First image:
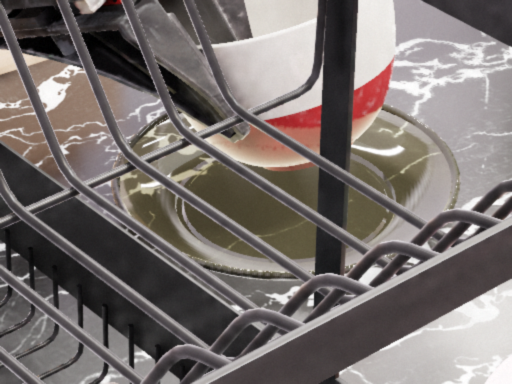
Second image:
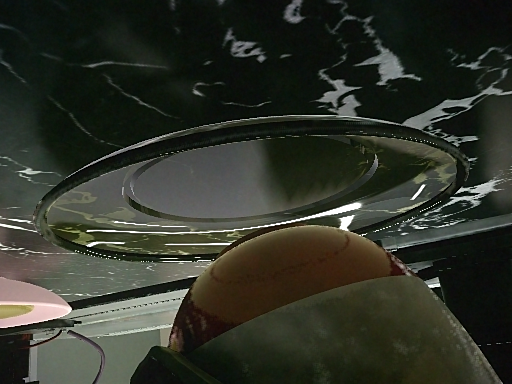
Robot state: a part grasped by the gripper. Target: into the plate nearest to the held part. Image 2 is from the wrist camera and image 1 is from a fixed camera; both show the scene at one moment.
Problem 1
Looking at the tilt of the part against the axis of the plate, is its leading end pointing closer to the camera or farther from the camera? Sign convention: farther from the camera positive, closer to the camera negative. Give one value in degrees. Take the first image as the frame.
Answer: -10
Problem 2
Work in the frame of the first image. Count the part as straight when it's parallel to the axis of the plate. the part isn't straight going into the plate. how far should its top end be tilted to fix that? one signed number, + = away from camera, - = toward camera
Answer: -10°
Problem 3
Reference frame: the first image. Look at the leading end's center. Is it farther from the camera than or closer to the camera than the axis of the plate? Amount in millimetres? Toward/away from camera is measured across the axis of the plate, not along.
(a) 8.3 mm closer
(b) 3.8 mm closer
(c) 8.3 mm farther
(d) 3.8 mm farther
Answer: d
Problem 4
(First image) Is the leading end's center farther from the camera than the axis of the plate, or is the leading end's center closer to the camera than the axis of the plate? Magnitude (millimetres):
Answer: farther, 3.8 mm
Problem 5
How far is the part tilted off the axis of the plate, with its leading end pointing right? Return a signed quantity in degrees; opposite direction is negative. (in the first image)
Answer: 15
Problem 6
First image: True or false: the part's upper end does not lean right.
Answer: true
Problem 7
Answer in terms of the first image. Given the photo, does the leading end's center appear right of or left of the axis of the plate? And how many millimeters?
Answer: right, 9.5 mm
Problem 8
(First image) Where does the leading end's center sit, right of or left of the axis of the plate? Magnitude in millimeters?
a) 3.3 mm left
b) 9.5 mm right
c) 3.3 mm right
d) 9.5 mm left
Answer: b
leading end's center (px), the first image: x=306, y=148
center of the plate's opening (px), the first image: x=285, y=172
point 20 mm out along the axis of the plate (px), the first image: x=285, y=134
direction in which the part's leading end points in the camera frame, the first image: [0.26, 0.89, 0.38]
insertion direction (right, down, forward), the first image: [0.01, 0.84, 0.55]
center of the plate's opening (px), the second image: x=256, y=222
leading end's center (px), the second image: x=264, y=252
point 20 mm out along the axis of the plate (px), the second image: x=262, y=273
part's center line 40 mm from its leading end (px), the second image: x=301, y=349
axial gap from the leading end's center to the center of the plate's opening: 10.5 mm
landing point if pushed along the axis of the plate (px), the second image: x=261, y=227
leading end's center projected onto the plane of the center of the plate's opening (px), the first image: x=306, y=168
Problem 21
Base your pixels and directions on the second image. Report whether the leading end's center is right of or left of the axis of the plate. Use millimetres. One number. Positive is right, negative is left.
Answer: 1.7
